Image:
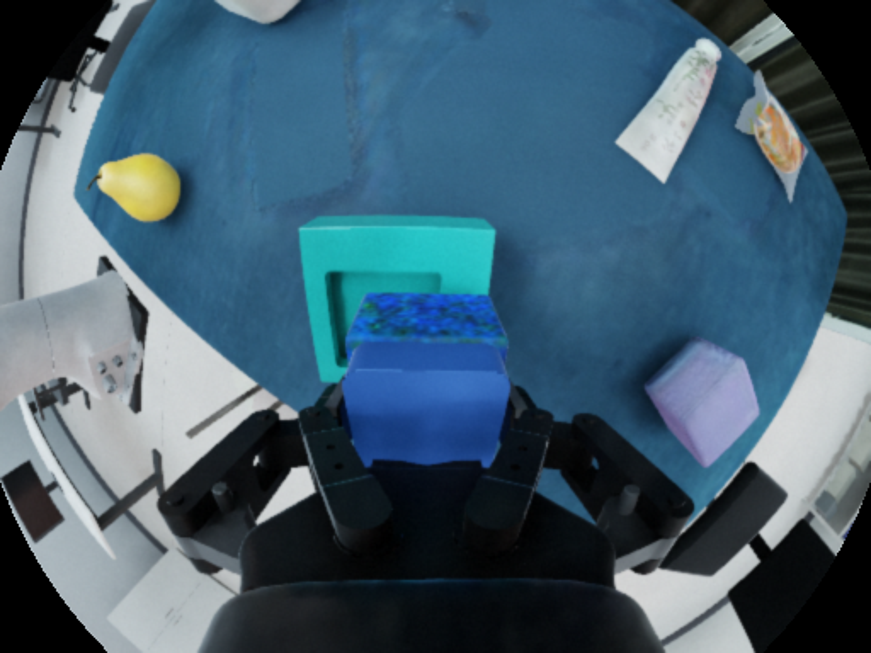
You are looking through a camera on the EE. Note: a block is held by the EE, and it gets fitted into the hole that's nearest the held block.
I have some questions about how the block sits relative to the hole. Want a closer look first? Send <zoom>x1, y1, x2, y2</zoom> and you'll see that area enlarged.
<zoom>270, 110, 640, 480</zoom>
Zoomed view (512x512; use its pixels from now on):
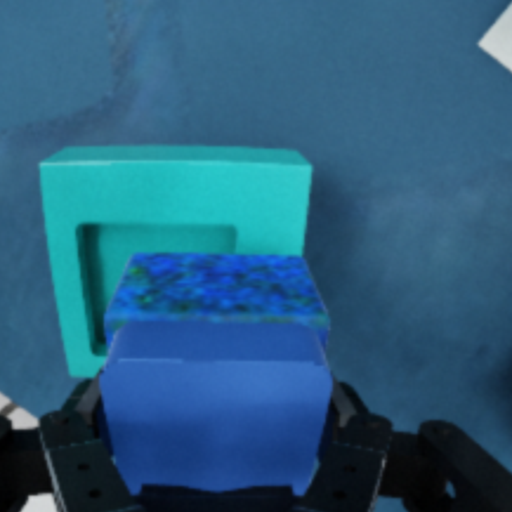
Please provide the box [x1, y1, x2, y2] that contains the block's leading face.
[128, 252, 306, 392]
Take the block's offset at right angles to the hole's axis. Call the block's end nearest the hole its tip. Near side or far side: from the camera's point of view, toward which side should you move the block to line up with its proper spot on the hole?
Near side
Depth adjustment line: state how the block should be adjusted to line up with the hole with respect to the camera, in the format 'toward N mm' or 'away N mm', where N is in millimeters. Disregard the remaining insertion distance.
toward 2.4 mm
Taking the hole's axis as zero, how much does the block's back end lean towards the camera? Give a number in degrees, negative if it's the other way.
+0.7
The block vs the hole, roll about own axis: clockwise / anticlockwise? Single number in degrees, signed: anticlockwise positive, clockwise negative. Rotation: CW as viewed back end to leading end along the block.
+0.8
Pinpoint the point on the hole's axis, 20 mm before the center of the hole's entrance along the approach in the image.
(151, 321)
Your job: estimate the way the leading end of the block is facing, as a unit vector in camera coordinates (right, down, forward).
[-0.02, -0.48, 0.88]
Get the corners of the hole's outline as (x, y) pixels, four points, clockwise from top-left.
(74, 223), (238, 224), (230, 359), (91, 356)
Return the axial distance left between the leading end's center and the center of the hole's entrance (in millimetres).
17.4 mm
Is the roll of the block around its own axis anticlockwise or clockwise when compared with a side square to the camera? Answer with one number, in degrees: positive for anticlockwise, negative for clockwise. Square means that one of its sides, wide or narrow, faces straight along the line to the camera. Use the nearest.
-0.5
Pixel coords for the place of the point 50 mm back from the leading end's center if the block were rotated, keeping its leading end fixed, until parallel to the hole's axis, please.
(217, 420)
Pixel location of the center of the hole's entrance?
(157, 296)
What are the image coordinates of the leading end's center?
(216, 329)
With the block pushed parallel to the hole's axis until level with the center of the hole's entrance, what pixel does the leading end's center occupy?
(215, 307)
